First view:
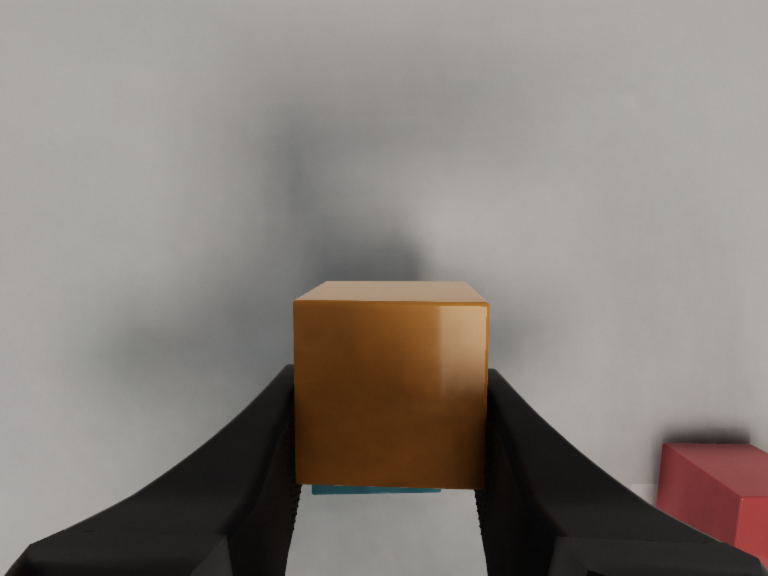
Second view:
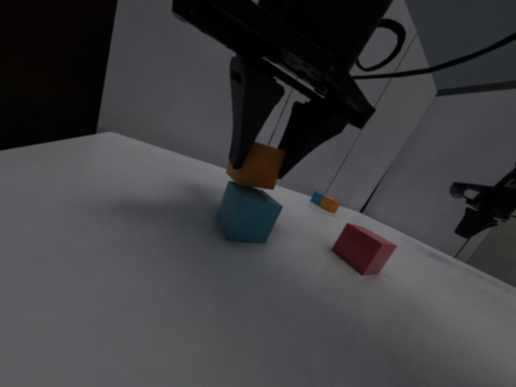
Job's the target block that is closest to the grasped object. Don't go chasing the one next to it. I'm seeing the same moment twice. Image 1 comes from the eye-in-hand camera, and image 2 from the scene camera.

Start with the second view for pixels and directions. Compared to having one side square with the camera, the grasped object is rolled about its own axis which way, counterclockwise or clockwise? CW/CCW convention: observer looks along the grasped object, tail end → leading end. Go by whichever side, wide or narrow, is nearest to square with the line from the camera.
counterclockwise

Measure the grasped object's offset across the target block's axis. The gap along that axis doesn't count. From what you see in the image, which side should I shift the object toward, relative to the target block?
The right

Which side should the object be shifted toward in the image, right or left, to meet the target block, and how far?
Right, 9.9 mm

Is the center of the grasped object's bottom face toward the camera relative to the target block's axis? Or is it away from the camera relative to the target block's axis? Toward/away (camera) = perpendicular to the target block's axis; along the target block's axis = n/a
away

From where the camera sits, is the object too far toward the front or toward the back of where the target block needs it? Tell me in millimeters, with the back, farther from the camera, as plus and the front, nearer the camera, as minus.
+25.0 mm

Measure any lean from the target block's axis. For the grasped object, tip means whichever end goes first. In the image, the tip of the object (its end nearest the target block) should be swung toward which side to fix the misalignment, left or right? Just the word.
left

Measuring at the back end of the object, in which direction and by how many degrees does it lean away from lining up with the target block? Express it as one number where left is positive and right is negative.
+6°

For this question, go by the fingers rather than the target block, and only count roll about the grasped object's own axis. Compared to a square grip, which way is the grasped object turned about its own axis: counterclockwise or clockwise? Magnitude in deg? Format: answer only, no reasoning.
counterclockwise, 1 degree

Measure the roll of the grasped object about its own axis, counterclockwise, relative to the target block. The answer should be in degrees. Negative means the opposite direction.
1

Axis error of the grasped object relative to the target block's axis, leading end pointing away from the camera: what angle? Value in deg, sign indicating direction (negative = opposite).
4
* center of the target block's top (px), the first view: [378, 432]
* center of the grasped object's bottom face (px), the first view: [394, 349]
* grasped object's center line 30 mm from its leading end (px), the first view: [390, 382]
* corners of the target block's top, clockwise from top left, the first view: [311, 367], [447, 367], [442, 494], [310, 497]
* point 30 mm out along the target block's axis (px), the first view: [387, 484]
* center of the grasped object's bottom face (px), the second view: [248, 181]
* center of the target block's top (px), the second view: [255, 192]
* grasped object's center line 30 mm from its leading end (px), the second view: [256, 153]
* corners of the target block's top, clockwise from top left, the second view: [228, 180], [262, 190], [283, 206], [243, 196]
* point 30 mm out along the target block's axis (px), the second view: [267, 161]
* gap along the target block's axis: 3.6 mm
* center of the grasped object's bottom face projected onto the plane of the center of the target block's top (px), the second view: [247, 184]
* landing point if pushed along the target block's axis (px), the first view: [393, 346]
